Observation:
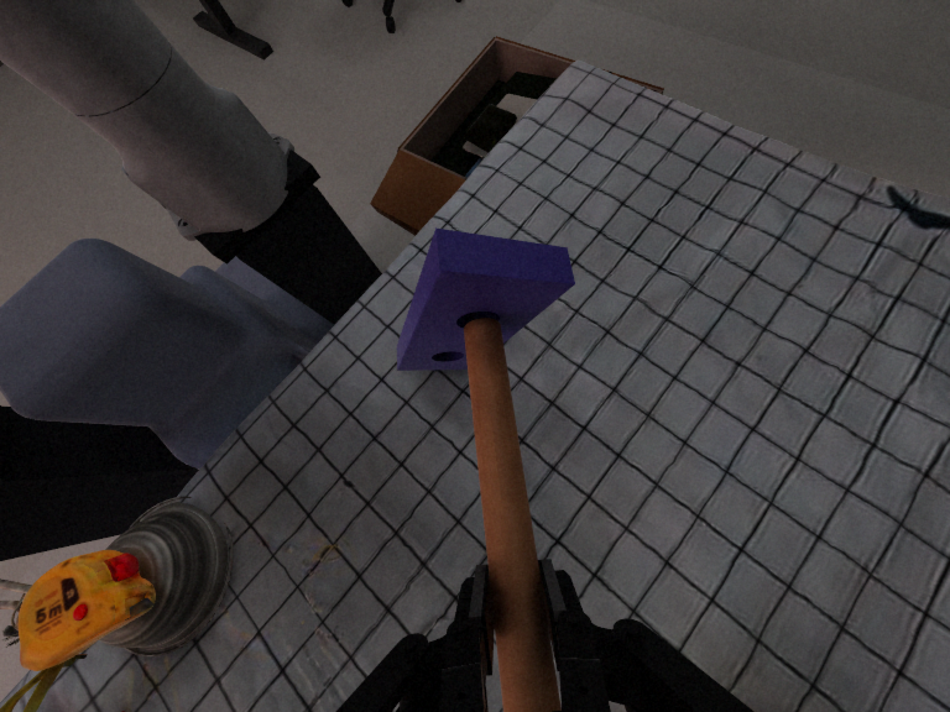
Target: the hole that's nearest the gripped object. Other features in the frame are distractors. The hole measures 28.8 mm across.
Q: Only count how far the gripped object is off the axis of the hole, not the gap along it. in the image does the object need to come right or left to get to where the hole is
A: left
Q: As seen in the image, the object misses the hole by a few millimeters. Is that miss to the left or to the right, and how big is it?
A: To the right, 2.0 mm
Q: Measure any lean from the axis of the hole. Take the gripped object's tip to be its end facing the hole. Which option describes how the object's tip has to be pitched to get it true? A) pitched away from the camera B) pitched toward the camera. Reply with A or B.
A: B
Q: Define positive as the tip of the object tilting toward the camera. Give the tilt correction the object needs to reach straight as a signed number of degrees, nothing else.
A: 6
